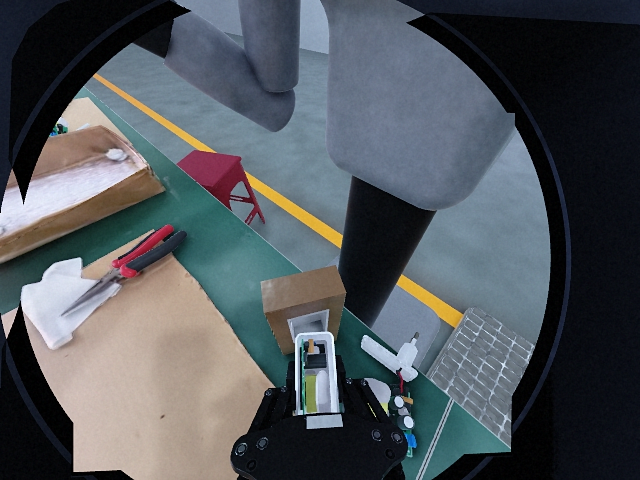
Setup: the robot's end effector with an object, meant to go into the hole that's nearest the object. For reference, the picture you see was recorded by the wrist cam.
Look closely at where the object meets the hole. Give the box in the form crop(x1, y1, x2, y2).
crop(240, 310, 390, 460)
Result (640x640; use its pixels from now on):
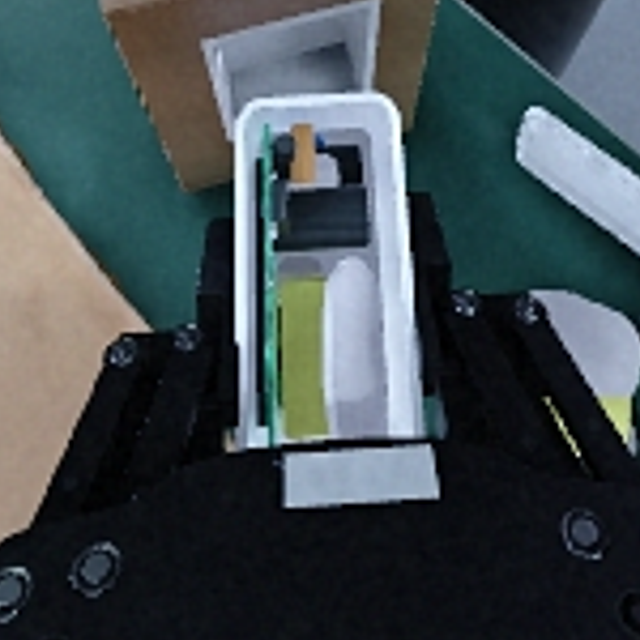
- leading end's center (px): [315, 110]
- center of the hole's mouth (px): [297, 76]
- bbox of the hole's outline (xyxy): [214, 5, 370, 136]
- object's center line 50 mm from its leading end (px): [327, 403]
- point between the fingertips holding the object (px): [320, 242]
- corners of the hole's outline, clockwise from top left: [214, 45], [370, 5], [362, 101], [236, 136]
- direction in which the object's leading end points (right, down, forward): [-0.06, -0.87, 0.48]
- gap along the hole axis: 7.8 mm
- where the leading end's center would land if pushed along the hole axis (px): [306, 74]
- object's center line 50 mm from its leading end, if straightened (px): [383, 394]
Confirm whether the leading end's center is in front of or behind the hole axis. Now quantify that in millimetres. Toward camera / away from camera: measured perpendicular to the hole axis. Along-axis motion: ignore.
Hard to tell from this view: probably between 8.0 mm in front and 3.0 mm behind. I'd look again from closer, or from another side.
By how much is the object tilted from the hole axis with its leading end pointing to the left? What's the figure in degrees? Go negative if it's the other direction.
-12
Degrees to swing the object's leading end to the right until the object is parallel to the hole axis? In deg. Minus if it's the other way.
-12
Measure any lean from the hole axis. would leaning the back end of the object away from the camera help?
no
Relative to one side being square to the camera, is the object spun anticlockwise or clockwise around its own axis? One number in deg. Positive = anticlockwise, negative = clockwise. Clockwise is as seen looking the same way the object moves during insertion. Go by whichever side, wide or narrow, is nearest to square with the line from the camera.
-1
